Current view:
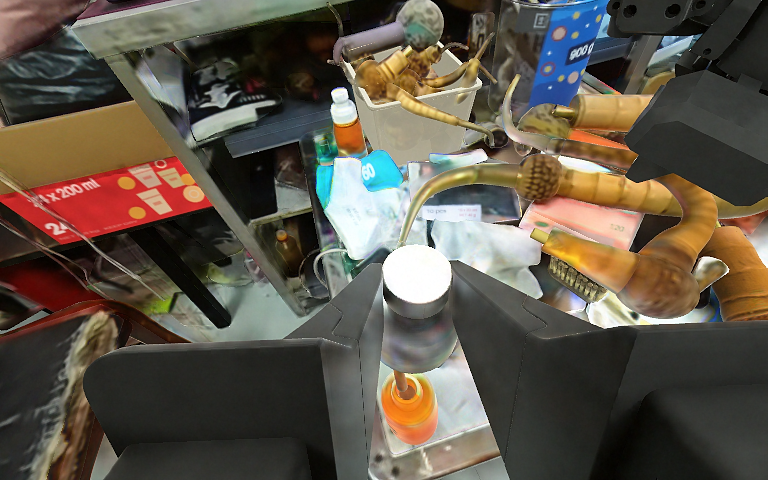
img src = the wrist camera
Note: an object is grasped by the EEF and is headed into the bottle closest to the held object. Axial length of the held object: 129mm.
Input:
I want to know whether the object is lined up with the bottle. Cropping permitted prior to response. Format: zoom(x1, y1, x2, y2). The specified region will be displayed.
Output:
zoom(370, 340, 470, 440)
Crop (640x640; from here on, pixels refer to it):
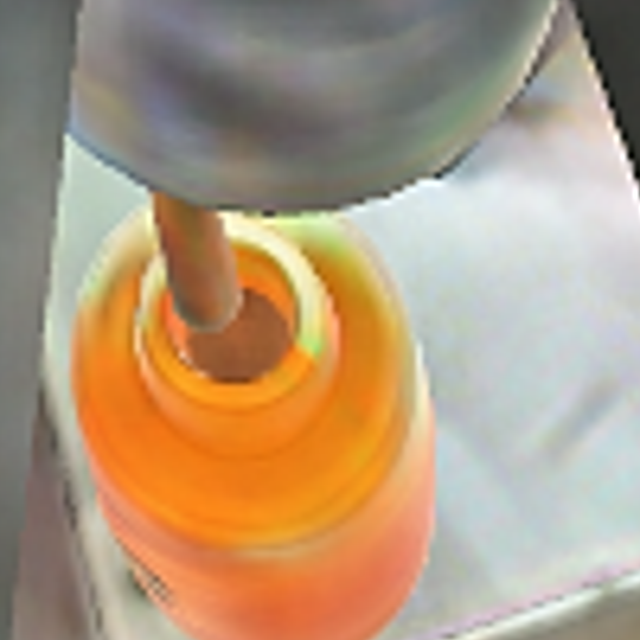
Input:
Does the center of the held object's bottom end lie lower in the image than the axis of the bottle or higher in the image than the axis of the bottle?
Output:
Lower
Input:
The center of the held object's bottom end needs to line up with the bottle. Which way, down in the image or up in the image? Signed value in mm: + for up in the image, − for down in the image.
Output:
7
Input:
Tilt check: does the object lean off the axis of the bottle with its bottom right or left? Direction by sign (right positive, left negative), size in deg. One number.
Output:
-6
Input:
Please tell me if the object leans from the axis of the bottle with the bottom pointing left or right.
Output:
Left
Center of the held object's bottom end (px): (205, 297)
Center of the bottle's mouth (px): (230, 308)
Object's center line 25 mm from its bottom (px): (212, 215)
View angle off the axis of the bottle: 15°
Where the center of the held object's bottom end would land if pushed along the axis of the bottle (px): (226, 375)
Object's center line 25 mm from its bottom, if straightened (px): (184, 219)
